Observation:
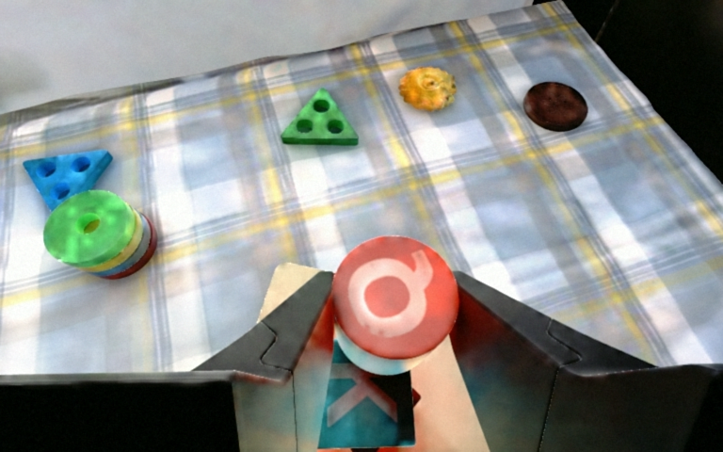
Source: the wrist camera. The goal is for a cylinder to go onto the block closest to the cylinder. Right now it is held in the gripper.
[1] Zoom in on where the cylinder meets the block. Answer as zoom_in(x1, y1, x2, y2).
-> zoom_in(200, 122, 530, 452)
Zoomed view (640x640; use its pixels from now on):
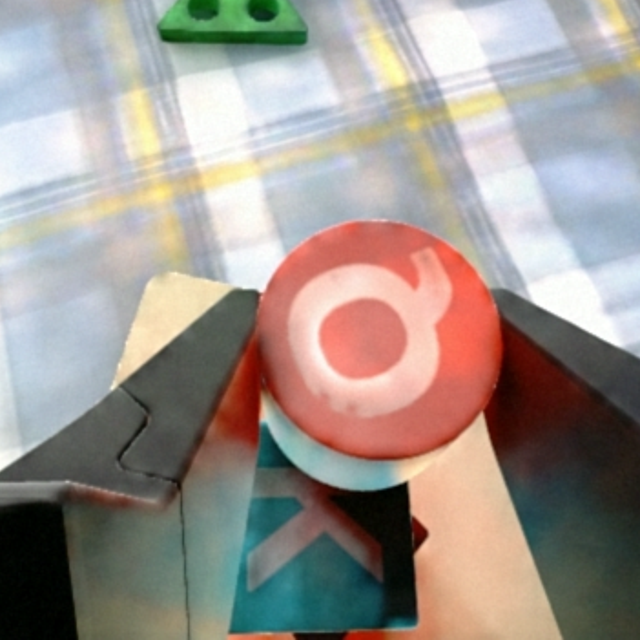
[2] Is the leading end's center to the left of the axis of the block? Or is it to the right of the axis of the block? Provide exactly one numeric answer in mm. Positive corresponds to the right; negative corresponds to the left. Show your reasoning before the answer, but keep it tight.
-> Leading end at (359, 386), block at (314, 519)
Gap along the axis ≈ 2.8 mm
Pushed straight on, it lands at (358, 390)
Its miss has a component of 45.8 px to the right
Scale that way ≈ 6.59 px/mm
Offset = 45.8 / 6.59 = 6.9 mm
Answer: 6.9
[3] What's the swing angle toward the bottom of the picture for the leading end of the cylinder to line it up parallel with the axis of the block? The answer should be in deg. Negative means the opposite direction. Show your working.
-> Leading end at (359, 386)
20 mm back along its center line: (372, 349)
If it were straight, that would be at (369, 349)
The difference has a component of 0.2 px toward the top of the picture
At about 7.47 px/mm, that's 0.2 / 7.47 = 0.0 mm
Its tail end leans asin(0.0 / 20) = 0° that way
Answer: 0
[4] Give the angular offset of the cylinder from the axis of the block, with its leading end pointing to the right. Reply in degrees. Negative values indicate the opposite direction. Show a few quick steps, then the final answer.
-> Leading end at (359, 386)
20 mm back along its center line: (372, 349)
If it were straight, that would be at (369, 349)
The difference has a component of 3.1 px to the right
At about 7.6 px/mm, that's 3.1 / 7.6 = 0.4 mm
Its tail end leans asin(0.4 / 20) = 1° that way, so its leading end points to the left
Answer: -1
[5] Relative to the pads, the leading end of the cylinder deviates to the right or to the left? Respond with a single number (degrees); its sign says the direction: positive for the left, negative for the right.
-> 0
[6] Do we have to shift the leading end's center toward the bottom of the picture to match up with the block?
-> yes
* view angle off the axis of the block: 5°
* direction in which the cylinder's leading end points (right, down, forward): [-0.04, 0.45, 0.89]
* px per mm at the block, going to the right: 6.8
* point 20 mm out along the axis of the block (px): (316, 504)
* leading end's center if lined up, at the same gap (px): (314, 517)
